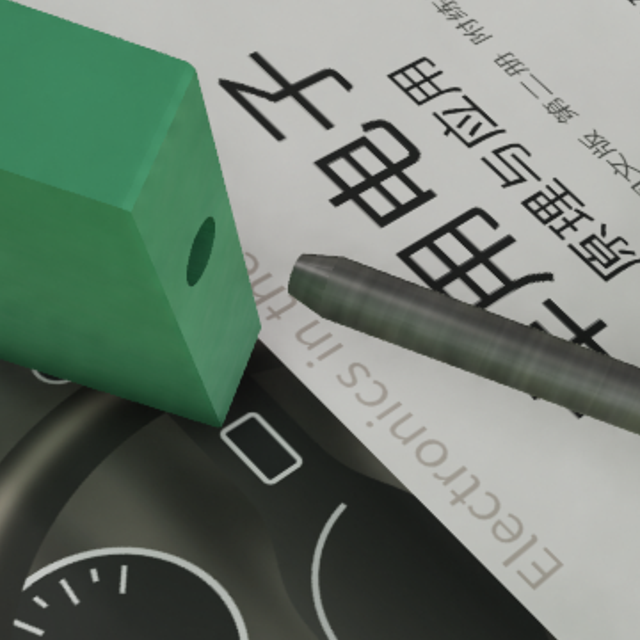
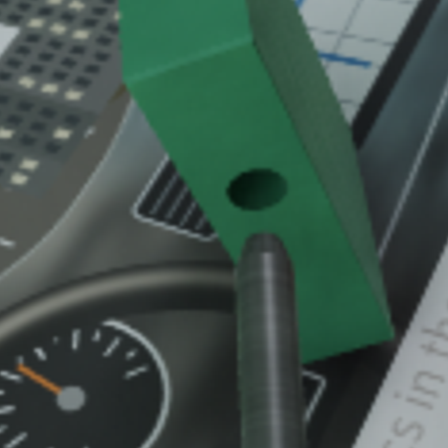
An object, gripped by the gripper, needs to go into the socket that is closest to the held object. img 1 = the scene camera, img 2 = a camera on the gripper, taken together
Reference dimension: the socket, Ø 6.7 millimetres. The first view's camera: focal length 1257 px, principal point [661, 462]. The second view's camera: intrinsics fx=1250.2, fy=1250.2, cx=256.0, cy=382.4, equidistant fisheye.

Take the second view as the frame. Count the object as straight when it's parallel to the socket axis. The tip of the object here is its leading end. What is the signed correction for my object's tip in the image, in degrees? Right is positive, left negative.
-4°
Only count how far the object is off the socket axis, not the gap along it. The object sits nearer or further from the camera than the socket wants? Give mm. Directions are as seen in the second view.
Nearer, 2 mm.
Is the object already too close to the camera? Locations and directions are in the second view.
Yes
